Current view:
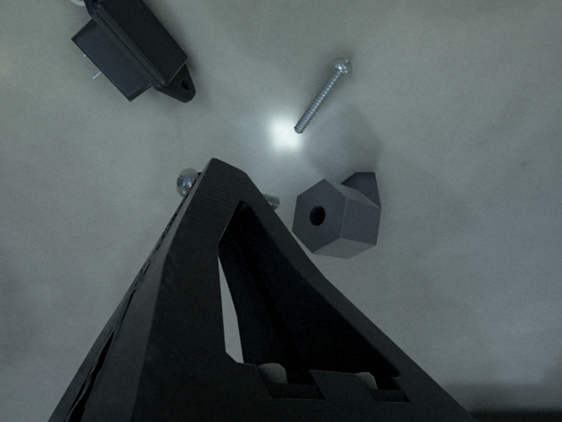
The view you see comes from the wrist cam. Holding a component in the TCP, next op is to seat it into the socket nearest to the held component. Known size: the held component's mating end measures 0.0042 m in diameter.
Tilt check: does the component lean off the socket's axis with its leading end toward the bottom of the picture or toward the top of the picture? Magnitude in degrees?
1° up

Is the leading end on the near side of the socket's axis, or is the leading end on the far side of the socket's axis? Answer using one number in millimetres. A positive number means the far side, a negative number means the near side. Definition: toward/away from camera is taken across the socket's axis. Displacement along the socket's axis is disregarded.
-7.9

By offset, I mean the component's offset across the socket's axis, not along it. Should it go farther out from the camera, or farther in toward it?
Farther out from the camera, 7.9 mm.

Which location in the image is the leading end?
(277, 203)

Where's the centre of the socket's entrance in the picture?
(317, 215)

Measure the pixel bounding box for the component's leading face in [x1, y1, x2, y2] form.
[272, 197, 281, 210]

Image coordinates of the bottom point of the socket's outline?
(314, 225)

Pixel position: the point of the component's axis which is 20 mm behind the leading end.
(224, 191)

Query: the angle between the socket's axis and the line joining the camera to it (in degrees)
42

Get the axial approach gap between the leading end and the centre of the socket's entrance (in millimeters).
28.0

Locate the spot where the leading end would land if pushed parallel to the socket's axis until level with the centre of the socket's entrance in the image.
(334, 218)

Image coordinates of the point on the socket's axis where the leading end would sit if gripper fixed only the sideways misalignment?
(260, 201)
